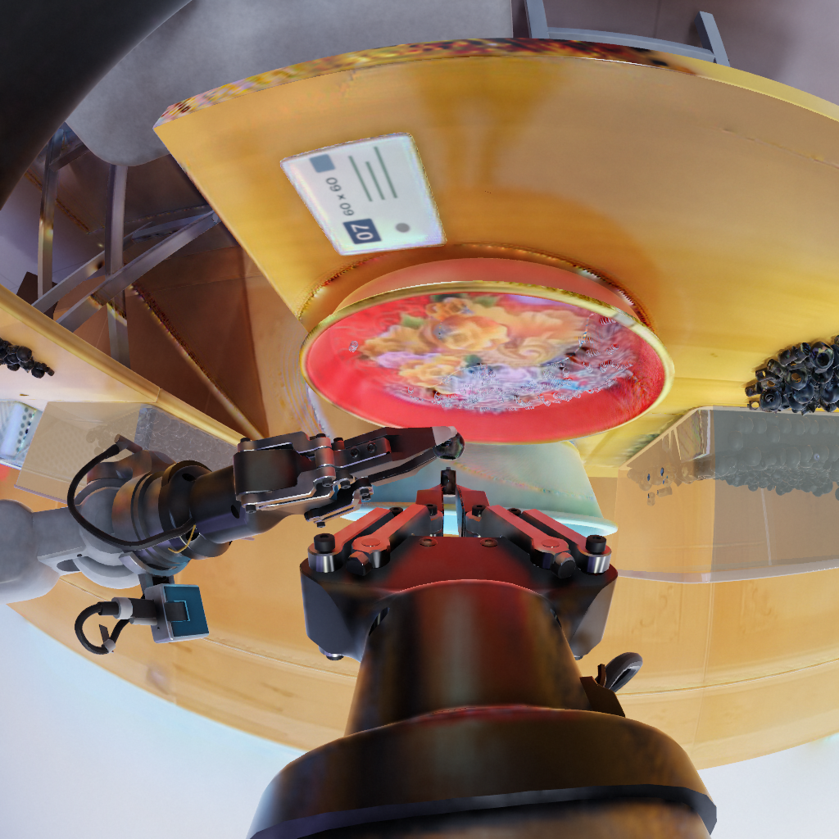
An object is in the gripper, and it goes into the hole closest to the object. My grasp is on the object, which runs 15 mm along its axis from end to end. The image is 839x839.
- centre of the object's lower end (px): (448, 467)
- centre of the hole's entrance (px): (447, 457)
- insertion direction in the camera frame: [0.09, -0.95, 0.30]
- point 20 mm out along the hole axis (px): (444, 493)
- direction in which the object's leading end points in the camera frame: [0.02, -0.95, 0.31]
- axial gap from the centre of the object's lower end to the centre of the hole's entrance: 6.3 mm
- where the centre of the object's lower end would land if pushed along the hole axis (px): (449, 455)

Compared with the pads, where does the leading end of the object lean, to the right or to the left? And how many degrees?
0°

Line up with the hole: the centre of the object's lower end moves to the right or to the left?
left

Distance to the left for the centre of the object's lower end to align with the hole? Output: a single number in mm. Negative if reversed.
0.8

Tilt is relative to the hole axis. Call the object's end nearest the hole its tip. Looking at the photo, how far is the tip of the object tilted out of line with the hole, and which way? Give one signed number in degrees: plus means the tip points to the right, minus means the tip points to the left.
-4°

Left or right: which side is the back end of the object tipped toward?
Right

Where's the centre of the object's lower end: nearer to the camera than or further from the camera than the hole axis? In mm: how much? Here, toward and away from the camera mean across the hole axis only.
Can't tell exactly from this view: somewhere between 12.0 mm nearer and 1.0 mm nearer. I'd look again from closer, or from another side.
